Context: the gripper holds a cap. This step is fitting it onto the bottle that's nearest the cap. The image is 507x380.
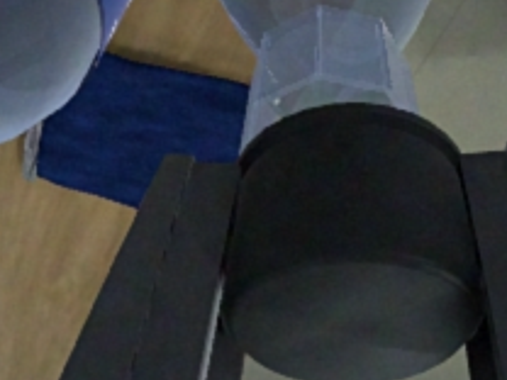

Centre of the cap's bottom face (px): (350, 196)
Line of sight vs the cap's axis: 45.8 degrees
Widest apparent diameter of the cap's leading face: 238 px
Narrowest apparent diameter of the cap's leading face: 165 px
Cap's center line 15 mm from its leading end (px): (352, 270)
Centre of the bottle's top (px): (330, 147)
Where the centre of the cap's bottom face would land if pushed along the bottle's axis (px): (347, 154)
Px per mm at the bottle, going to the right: 5.9
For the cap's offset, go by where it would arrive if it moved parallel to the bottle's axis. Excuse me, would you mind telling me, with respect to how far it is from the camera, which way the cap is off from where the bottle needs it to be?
Too far from the camera
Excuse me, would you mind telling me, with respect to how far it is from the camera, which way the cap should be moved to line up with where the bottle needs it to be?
Nearer the camera
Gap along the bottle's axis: 10.0 mm
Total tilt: 1.2 degrees
